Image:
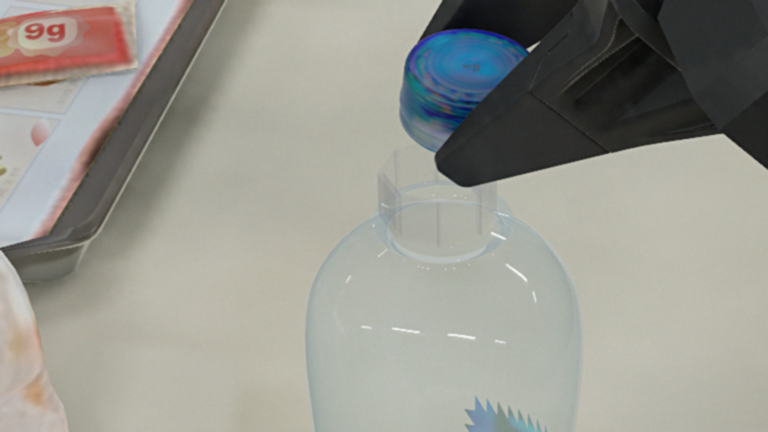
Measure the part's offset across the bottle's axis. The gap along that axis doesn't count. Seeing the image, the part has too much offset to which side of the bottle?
The right
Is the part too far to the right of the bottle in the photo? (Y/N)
Y
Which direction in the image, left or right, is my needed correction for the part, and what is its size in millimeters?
Left, 7.0 mm
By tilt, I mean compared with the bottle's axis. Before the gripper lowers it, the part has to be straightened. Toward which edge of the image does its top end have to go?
Left
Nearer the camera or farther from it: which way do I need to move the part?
Nearer the camera.
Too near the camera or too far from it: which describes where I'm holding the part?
Too far from it.
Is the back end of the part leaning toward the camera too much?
Yes
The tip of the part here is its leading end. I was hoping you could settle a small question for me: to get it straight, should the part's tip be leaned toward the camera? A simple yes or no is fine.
Yes
